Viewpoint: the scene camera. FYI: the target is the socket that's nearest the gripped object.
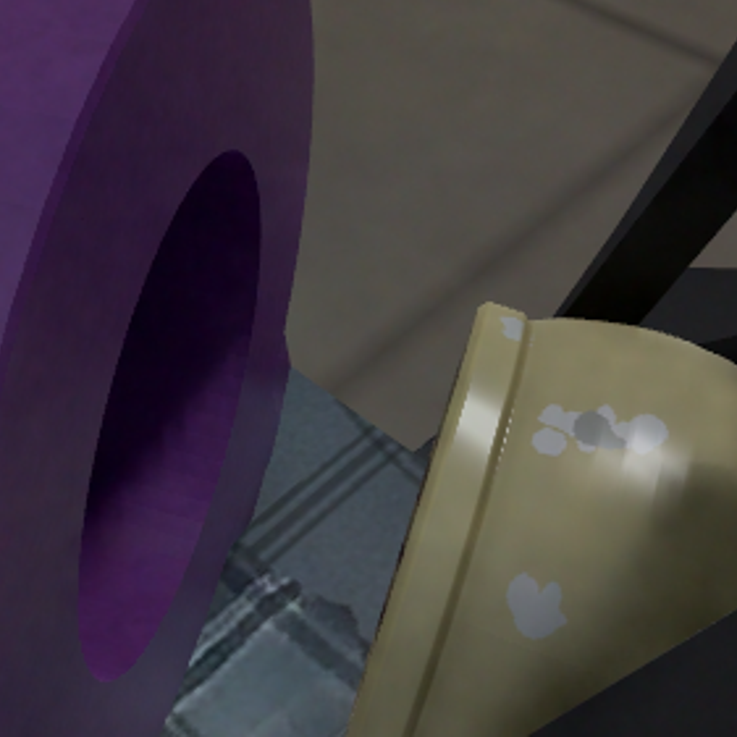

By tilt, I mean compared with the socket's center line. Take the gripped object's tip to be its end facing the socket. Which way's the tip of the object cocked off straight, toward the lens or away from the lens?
Toward

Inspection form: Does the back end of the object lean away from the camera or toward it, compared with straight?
The back end leans 2.1° away from the camera.

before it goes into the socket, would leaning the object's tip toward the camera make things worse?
yes

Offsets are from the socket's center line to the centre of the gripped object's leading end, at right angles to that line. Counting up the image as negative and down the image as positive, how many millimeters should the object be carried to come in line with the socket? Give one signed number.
-9.0 mm

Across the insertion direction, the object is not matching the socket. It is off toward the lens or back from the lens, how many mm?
Back from the lens, 4.2 mm.

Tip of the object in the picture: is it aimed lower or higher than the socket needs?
higher

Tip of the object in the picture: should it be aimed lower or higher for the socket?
lower
